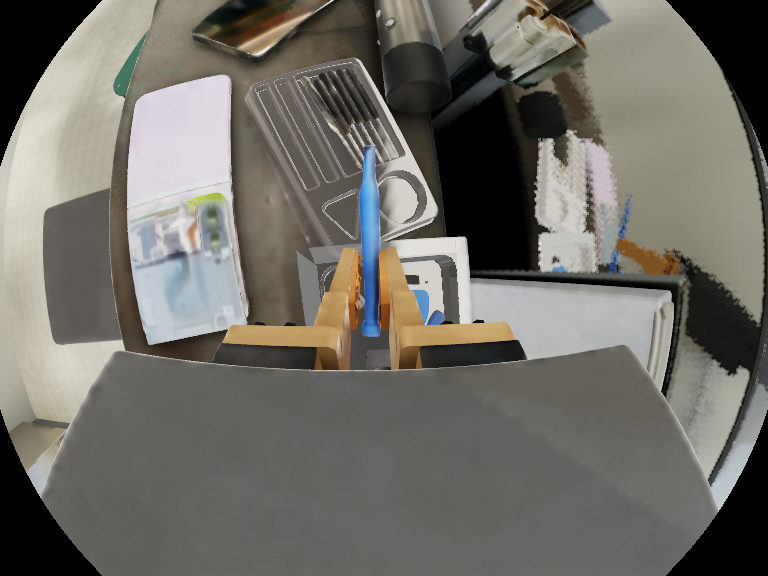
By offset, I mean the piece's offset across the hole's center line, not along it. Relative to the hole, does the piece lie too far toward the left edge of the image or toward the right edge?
It lies too far toward the left edge.
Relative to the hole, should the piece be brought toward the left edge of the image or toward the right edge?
It should be brought toward the right edge.
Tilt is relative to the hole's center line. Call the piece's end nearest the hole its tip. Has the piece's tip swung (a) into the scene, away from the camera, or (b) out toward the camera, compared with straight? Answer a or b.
a
